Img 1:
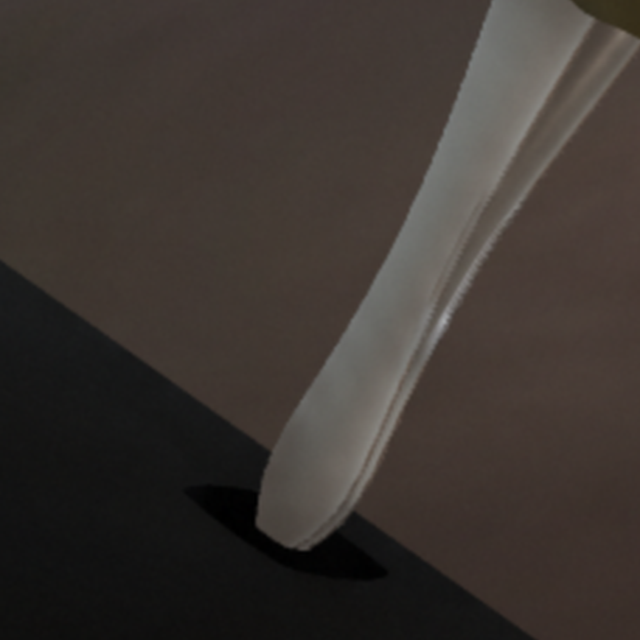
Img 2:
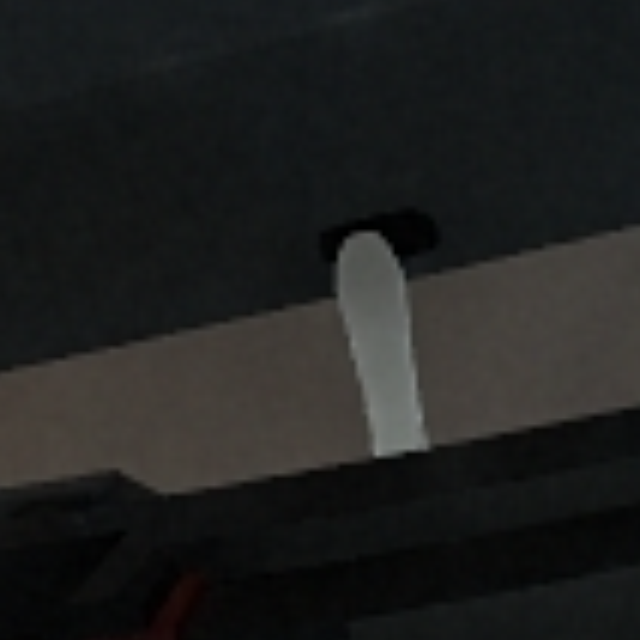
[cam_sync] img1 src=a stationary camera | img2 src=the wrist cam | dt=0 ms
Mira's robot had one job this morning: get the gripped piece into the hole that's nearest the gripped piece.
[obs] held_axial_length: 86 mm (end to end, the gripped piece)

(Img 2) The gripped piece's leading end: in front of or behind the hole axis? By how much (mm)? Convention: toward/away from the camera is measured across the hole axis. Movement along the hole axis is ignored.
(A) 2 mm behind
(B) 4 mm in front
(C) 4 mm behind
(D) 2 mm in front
D
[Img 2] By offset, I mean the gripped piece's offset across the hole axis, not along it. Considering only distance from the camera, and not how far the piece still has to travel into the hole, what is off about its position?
It is too close to the camera
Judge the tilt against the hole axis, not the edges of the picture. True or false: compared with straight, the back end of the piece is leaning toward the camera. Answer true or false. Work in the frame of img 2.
false
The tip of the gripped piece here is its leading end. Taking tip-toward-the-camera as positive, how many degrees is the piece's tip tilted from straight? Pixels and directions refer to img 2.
5 degrees
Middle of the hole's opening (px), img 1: (287,531)
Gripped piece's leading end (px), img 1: (281,538)
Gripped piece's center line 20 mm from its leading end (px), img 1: (449,234)
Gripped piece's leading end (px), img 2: (361,237)
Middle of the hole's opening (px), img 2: (379,240)
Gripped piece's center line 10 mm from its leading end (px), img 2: (380,336)
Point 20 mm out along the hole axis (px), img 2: (411,436)
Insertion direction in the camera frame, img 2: [-0.15, -0.86, 0.49]
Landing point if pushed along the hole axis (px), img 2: (361,235)
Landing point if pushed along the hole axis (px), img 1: (280,541)
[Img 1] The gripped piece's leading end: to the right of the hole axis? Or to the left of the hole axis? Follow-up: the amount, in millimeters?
0 mm
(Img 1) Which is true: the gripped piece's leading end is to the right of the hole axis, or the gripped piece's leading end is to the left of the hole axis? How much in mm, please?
0 mm
